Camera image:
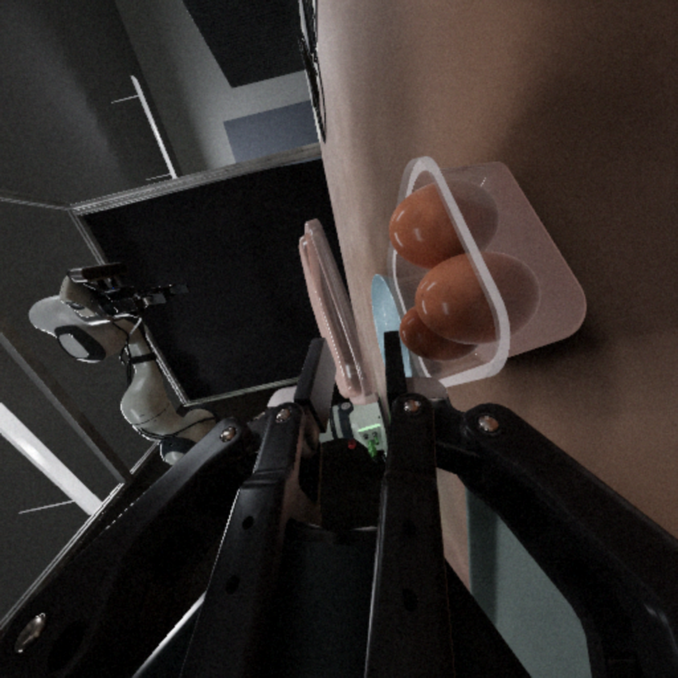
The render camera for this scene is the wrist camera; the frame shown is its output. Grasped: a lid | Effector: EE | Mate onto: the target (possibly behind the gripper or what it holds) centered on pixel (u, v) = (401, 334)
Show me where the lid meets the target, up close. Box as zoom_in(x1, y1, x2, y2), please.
zoom_in(210, 110, 550, 450)
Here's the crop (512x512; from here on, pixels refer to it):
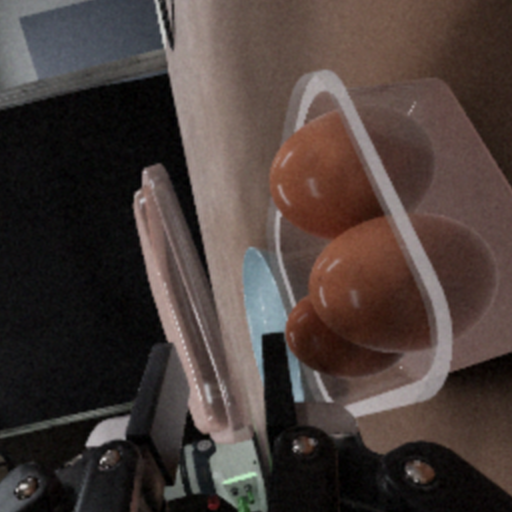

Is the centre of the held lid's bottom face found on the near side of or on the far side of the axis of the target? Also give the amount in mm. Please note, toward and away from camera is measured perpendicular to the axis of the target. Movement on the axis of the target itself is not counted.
Hard to tell from this view: somewhere between 1 mm to the near side and 13 mm to the far side. A closer look or another angle would help.

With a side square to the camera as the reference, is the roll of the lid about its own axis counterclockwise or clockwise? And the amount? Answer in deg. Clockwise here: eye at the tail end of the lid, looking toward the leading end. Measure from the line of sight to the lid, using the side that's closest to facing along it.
counterclockwise, 18.4 deg

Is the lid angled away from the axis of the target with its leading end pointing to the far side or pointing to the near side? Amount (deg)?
far side, 7.6 deg

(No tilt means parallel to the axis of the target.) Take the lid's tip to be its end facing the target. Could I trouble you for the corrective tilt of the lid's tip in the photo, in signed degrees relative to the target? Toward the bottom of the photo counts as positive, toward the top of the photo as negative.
+4.3°
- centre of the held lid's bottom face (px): (196, 322)
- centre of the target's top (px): (287, 338)
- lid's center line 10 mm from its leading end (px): (174, 329)
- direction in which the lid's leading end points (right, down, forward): [0.95, -0.29, 0.11]
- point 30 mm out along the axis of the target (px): (216, 354)
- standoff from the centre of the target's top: 35 mm
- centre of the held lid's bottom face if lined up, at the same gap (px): (203, 357)
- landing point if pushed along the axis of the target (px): (275, 305)
